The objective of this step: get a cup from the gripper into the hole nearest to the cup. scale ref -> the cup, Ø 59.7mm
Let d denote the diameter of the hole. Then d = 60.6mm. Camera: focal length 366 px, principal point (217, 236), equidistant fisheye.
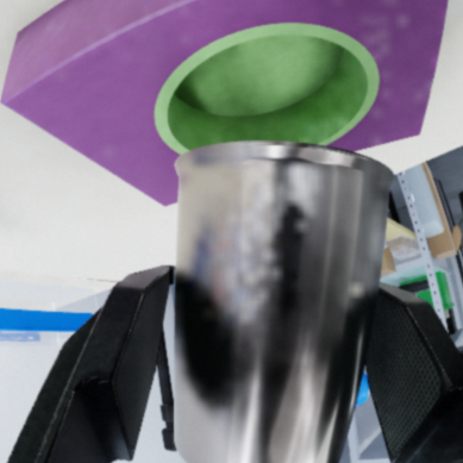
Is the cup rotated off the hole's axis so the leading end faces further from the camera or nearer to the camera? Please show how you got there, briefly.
If it were straight, the cup would be seen about 65° from end-on
It's seen about 77° from end-on
Its back end leans 77 - 65 = 12° further from the camera, so its leading end points nearer to the camera
So: nearer
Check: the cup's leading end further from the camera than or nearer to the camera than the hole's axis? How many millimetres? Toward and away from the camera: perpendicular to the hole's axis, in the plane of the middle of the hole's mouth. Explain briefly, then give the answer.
Leading end at (284, 175), hole at (270, 111)
Gap along the axis ≈ 21.1 mm
Pushed straight in, it lands at (268, 113)
Its miss has a component of 1.7 px further from the camera
Scale that way ≈ 1.9 px/mm
Offset = 1.7 / 1.9 = 0.9 mm
So: 0.9 mm further
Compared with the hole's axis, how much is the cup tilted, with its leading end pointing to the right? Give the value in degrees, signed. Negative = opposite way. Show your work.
Leading end at (284, 175)
50 mm back along its center line: (269, 358)
If it were straight, that would be at (323, 362)
The difference has a component of 55.9 px to the left
At about 3.87 px/mm, that's 55.9 / 3.87 = 14.4 mm
Its back end leans asin(14.4 / 50) = 17° that way, so its leading end points to the right
So: 17
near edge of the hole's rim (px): (250, 40)
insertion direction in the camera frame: [-0.15, -0.94, 0.30]
